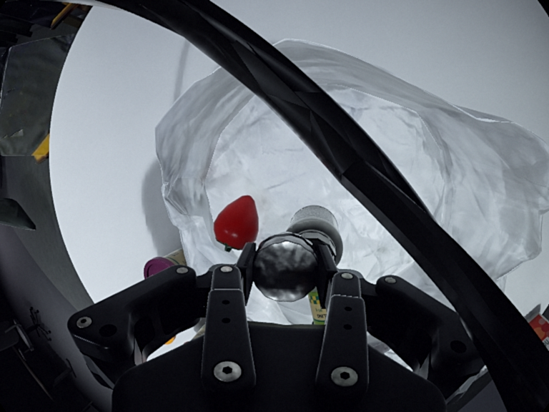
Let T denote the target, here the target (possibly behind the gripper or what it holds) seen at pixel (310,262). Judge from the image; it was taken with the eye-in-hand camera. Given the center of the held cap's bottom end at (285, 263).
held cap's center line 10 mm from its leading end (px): (285, 269)
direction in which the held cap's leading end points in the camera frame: [0.07, -0.16, 0.99]
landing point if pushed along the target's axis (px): (287, 257)
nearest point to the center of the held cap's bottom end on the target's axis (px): (309, 268)
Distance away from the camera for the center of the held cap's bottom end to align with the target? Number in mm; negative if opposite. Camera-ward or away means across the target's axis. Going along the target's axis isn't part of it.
0.1
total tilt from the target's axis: 7°
